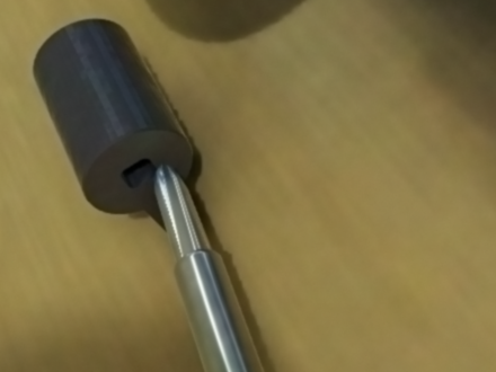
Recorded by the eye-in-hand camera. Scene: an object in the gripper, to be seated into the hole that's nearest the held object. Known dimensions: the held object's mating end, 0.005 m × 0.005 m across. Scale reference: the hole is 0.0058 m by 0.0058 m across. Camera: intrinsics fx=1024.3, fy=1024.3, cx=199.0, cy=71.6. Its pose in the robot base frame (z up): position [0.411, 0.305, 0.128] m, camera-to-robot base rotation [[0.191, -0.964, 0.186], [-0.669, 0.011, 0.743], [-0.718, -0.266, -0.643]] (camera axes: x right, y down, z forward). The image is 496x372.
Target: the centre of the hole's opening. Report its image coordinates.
(139, 173)

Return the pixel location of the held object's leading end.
(162, 164)

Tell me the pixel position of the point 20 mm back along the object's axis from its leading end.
(194, 256)

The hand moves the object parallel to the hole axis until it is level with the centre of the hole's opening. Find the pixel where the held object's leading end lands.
(157, 154)

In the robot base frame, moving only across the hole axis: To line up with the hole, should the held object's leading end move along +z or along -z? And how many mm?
0.4 mm +z

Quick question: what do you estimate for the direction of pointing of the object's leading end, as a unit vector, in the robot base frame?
[0.70, 0.70, -0.09]

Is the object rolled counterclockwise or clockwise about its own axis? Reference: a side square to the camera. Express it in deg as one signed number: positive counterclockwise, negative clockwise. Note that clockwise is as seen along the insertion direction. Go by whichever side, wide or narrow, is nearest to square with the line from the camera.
14

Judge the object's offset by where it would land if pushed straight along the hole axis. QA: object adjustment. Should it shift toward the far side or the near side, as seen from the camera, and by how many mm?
Far side, 2.4 mm

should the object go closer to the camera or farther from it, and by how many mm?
farther from the camera, 2.4 mm

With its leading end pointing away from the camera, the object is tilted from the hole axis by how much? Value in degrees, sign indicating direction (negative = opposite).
2

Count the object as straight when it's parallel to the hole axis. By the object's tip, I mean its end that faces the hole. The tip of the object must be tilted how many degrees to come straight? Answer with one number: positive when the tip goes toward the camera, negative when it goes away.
+2°

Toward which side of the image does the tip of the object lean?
Right

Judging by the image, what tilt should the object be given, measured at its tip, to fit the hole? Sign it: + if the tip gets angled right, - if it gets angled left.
-6°

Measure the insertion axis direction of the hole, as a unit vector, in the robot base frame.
[0.66, 0.76, 0.00]

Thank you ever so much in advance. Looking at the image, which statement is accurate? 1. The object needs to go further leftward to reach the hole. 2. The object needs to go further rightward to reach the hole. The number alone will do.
1

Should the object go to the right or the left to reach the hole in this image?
The left

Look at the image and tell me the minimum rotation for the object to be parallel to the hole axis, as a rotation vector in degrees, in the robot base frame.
[4, -3, 4]
